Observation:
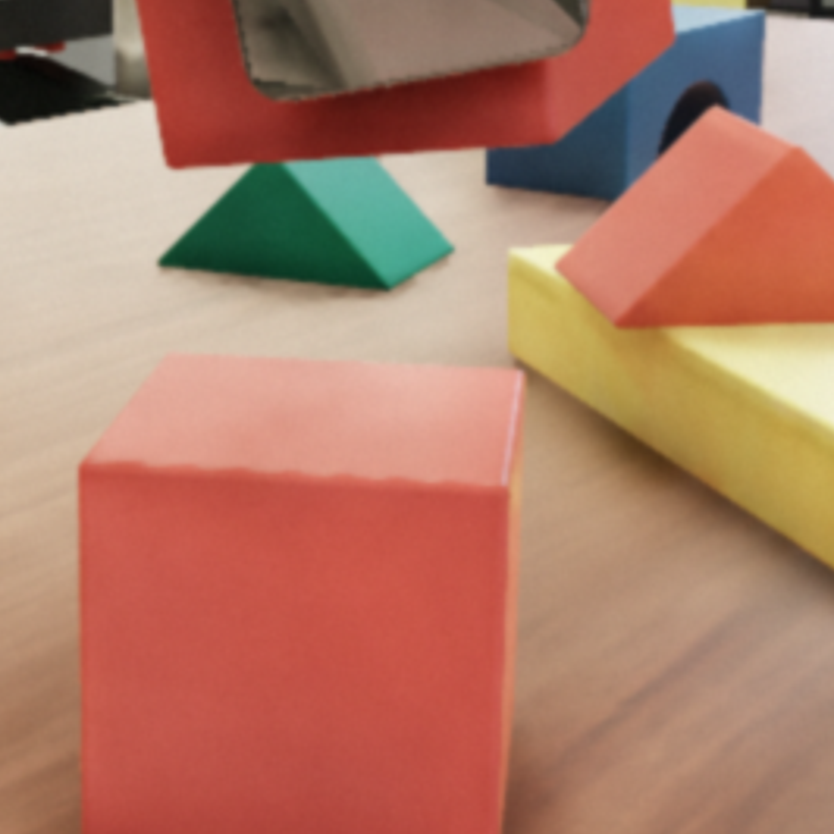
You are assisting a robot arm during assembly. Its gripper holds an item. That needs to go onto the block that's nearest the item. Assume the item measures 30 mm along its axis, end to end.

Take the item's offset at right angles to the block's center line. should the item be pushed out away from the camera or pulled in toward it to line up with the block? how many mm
pulled in toward the camera, 1 mm
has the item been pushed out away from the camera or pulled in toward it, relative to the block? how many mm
pushed out away from the camera, 1 mm
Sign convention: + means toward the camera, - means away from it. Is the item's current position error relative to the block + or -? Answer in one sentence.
The error is -.
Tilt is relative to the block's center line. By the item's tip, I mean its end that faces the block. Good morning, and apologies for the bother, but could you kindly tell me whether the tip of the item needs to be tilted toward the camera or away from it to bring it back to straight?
Toward
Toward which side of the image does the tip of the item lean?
Right
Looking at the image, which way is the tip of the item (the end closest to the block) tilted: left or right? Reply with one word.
right
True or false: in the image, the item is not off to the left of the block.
True
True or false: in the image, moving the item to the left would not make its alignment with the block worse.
True
